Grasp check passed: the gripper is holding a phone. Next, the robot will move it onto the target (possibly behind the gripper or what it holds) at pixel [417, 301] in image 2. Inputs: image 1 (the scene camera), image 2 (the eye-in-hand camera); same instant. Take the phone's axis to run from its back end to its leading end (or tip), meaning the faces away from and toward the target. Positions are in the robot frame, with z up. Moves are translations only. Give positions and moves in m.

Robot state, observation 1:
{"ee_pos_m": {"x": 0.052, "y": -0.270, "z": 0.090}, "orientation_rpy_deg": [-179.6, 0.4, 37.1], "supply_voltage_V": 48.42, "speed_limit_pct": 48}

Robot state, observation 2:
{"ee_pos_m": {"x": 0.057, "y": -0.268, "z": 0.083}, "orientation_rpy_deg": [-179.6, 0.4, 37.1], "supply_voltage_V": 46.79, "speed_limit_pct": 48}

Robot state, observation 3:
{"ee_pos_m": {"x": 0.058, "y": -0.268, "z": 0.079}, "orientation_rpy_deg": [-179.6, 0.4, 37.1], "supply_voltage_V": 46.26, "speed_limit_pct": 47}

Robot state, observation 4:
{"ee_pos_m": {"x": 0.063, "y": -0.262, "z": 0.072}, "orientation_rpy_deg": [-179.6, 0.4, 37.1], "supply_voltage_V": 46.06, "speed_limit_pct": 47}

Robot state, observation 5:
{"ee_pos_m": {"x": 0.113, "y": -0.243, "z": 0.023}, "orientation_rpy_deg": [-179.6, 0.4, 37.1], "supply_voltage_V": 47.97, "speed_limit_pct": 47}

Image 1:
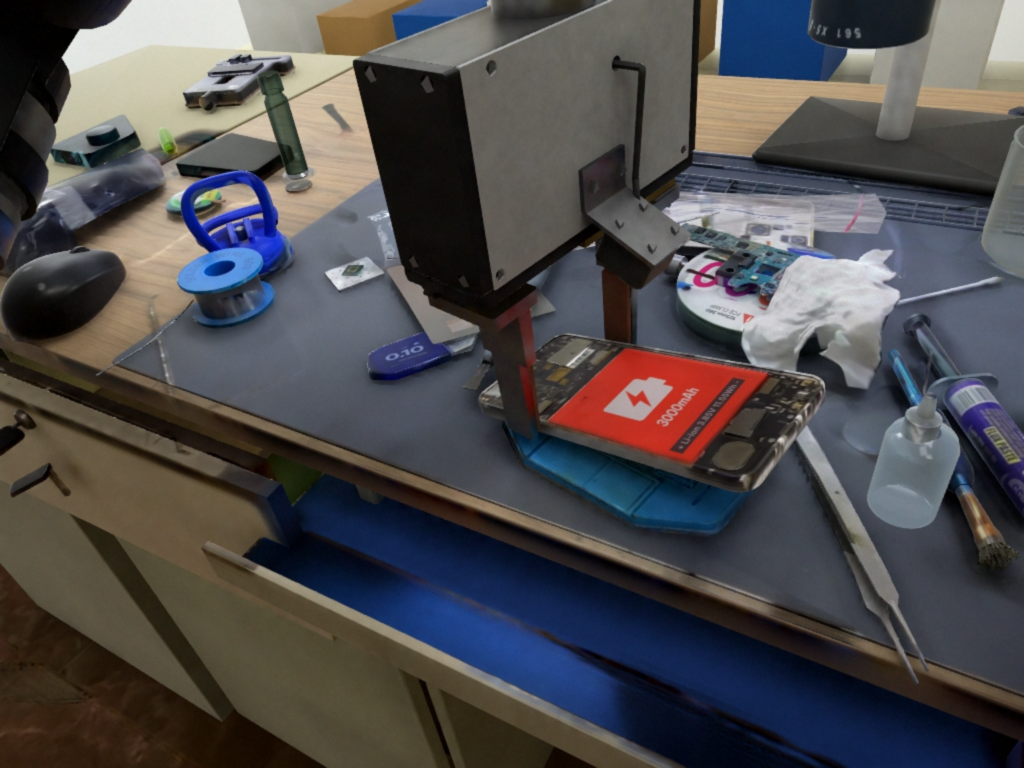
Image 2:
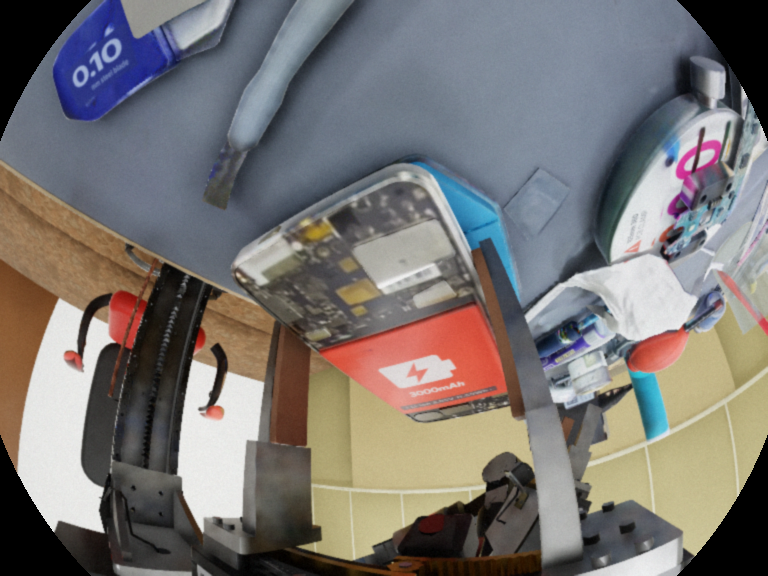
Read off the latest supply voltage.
47.97 V
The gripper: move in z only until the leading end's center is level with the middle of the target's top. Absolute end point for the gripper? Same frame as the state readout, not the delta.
{"x": 0.113, "y": -0.243, "z": 0.003}
